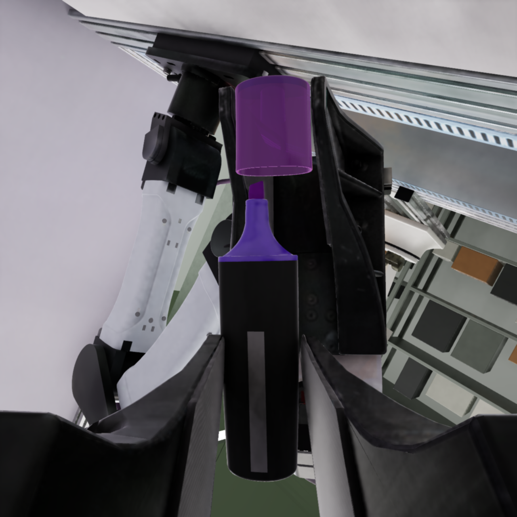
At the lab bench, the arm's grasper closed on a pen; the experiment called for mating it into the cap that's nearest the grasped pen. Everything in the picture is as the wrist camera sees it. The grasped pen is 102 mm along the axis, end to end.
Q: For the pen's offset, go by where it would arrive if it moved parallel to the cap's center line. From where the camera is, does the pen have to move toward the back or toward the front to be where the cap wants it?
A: back

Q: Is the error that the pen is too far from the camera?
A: No

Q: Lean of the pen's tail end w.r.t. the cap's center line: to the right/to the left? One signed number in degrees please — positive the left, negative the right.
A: 0

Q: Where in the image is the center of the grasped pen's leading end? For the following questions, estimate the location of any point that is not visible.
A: [256, 181]

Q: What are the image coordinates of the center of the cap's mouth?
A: [274, 171]

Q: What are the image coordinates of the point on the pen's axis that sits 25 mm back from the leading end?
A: [258, 253]

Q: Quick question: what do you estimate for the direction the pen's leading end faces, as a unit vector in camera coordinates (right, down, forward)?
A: [-0.02, -1.00, 0.00]

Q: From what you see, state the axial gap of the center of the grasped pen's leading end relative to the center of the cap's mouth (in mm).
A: 3.8

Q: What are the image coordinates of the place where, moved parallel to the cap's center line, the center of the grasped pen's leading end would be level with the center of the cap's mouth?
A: [256, 170]
